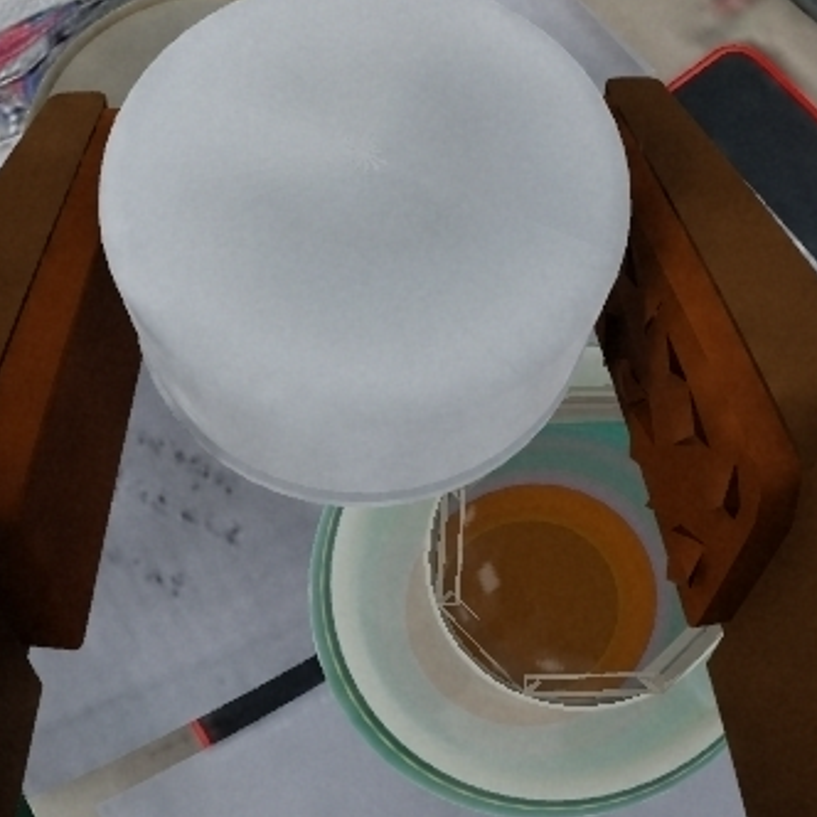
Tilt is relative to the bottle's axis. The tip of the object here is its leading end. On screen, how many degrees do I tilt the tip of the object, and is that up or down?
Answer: 4°, up
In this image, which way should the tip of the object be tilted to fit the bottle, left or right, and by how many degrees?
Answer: Right, 9 degrees
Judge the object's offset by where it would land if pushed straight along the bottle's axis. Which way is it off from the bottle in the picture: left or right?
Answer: Left
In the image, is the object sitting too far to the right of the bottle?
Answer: No
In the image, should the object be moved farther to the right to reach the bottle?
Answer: Yes
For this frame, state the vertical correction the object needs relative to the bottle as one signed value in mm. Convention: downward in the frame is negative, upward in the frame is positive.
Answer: -16.9 mm
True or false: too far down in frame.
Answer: False
